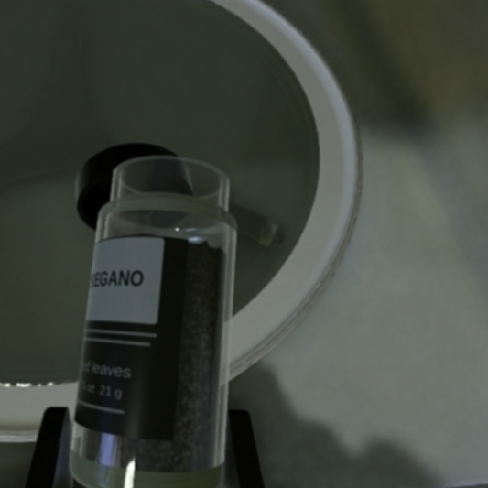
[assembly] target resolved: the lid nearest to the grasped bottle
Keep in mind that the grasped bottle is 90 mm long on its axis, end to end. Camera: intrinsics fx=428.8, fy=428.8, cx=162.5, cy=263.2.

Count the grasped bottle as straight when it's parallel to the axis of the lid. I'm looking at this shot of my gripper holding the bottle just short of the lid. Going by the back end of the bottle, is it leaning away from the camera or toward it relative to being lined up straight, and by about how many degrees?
Away from the camera, 17°
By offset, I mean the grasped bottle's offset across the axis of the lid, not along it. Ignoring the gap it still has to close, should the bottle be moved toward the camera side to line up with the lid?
No
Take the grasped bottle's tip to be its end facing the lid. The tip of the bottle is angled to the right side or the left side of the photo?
It is angled to the right side.
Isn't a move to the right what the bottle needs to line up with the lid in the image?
No
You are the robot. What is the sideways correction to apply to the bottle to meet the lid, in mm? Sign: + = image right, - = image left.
-14 mm
